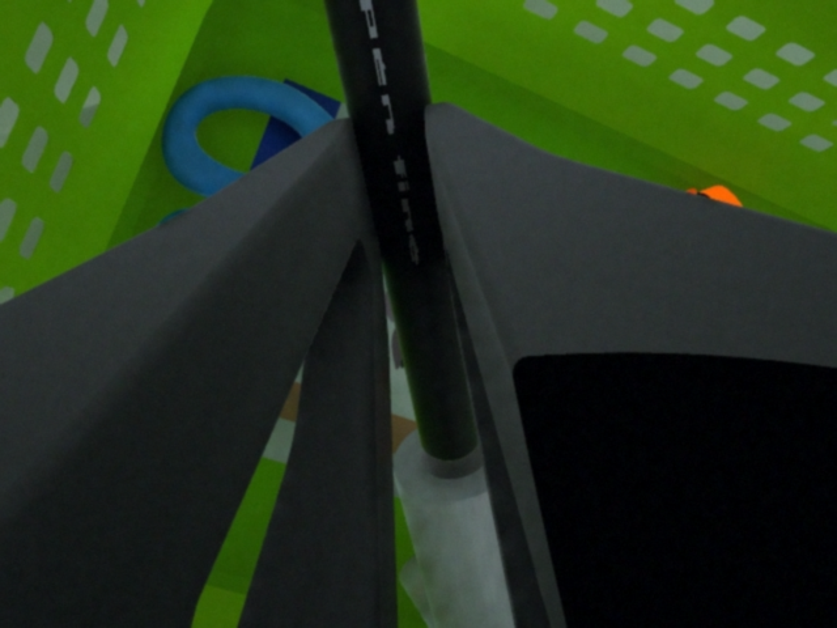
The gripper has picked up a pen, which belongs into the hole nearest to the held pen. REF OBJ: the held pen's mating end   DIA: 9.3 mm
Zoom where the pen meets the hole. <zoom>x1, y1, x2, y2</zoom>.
<zoom>290, 238, 680, 628</zoom>
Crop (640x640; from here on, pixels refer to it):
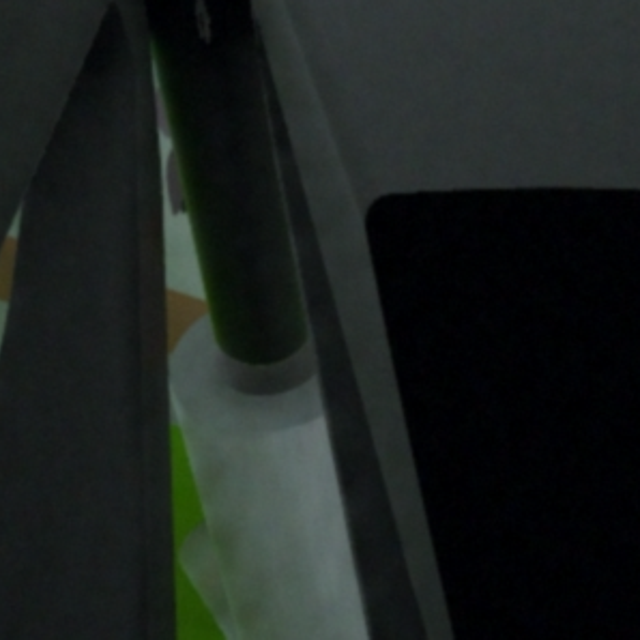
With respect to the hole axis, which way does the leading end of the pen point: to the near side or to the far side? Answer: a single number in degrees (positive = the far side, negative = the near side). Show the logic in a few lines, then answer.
Leading end at (264, 333)
30 mm back along its center line: (214, 65)
If it were straight, that would be at (204, 49)
The difference has a component of 15.6 px to the near side
At about 5.21 px/mm, that's 15.6 / 5.21 = 3.0 mm
Its tail end leans asin(3.0 / 30) = 6° that way, so its leading end points to the far side
Answer: +6
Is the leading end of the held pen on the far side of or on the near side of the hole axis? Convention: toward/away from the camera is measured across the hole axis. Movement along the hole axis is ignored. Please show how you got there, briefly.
Leading end at (264, 333), hole at (269, 355)
Gap along the axis ≈ 5.0 mm
Pushed straight in, it lands at (272, 372)
Its miss has a component of 17.5 px to the near side
Scale that way ≈ 6.93 px/mm
Offset = 17.5 / 6.93 = 2.5 mm
Answer: Near side
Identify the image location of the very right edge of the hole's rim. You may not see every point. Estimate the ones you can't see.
(325, 343)
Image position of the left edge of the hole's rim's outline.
(214, 366)
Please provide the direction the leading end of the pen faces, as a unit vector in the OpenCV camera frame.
[0.16, 0.81, 0.56]
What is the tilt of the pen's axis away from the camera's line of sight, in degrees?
44 degrees
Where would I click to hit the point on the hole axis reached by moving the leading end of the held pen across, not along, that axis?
(261, 316)
